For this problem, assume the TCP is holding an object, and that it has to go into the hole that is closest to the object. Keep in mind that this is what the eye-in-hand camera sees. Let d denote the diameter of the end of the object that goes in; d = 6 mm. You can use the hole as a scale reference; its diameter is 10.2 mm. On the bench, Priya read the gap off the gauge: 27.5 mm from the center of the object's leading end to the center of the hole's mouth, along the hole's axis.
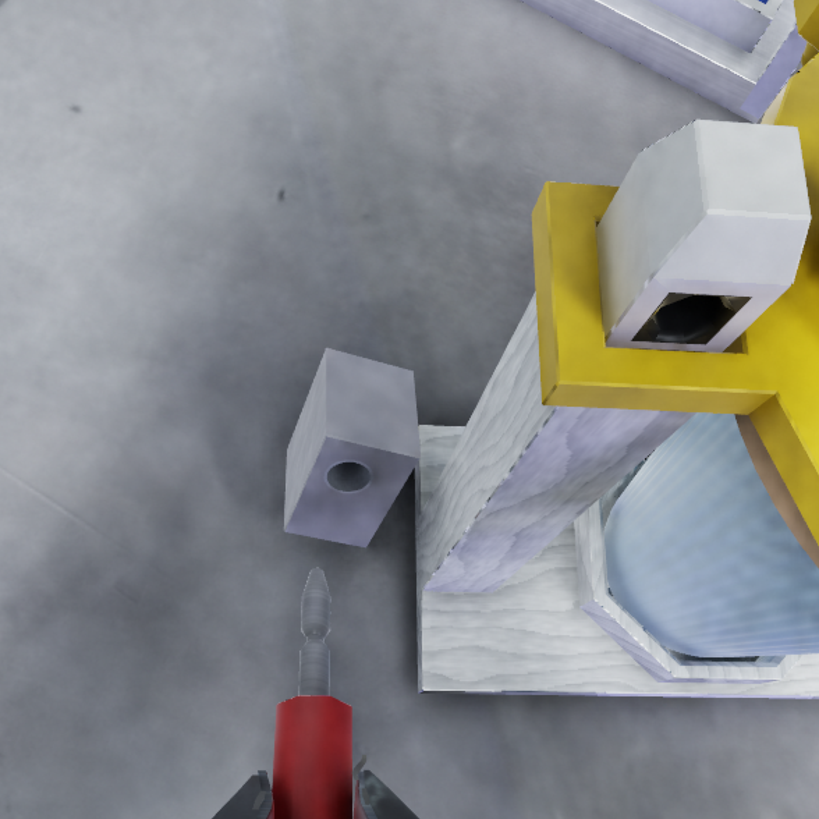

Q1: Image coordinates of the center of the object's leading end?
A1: (316, 570)
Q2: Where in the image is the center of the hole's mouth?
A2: (348, 477)
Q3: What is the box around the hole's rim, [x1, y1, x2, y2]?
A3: [326, 462, 370, 491]
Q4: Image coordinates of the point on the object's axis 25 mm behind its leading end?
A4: (314, 676)
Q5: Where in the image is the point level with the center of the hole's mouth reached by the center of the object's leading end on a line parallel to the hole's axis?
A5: (317, 473)
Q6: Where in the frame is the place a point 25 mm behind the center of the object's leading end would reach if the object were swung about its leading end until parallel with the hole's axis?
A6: (315, 676)
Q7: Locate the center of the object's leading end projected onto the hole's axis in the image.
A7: (350, 574)
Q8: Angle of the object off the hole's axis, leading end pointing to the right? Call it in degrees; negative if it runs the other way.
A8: 1
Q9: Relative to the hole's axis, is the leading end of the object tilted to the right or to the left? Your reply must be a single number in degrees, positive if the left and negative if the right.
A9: -1
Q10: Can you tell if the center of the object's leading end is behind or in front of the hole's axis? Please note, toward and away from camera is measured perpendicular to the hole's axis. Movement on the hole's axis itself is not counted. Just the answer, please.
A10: in front
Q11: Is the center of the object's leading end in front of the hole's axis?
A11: yes
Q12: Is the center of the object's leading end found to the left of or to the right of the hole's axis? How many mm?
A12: 7.1 mm left
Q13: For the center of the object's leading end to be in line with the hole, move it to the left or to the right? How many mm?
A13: 7.1 mm right
